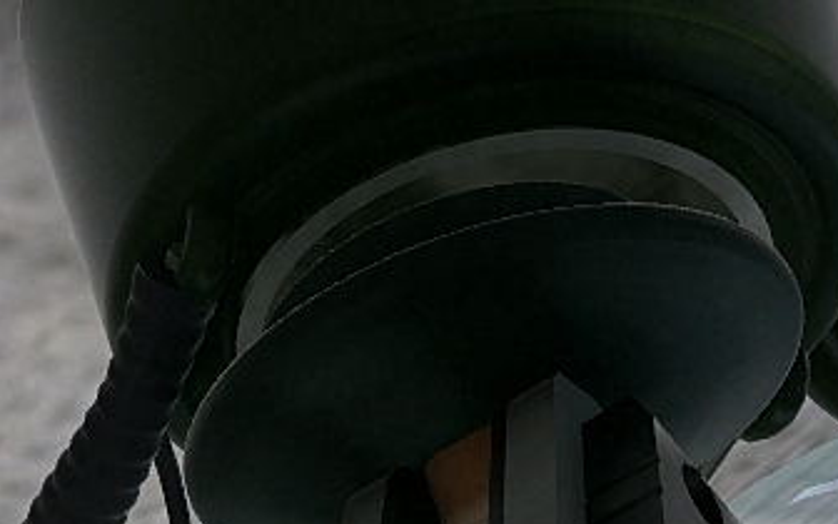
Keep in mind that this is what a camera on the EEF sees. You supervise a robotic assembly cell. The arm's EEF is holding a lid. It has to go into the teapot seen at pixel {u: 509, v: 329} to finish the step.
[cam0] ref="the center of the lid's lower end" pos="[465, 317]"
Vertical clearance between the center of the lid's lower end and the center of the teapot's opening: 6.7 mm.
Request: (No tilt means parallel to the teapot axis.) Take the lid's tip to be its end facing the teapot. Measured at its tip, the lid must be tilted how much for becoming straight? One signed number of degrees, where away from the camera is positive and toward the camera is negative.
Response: +6°
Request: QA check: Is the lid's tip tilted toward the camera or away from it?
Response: The tip is tilted 6° toward the camera.
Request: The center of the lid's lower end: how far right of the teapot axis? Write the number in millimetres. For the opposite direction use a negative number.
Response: -4.1
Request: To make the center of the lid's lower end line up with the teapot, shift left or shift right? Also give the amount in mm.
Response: 4.1 mm right
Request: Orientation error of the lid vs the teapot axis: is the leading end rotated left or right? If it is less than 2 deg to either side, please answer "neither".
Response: left
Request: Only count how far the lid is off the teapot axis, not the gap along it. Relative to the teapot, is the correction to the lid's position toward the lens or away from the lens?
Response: Away from the lens
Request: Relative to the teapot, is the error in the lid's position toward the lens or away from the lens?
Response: Toward the lens
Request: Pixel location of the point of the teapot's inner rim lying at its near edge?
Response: [471, 161]
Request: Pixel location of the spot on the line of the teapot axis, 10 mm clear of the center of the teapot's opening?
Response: [528, 403]
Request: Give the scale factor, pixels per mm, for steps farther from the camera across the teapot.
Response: 5.5
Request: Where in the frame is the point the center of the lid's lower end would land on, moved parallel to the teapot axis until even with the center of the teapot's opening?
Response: [453, 266]
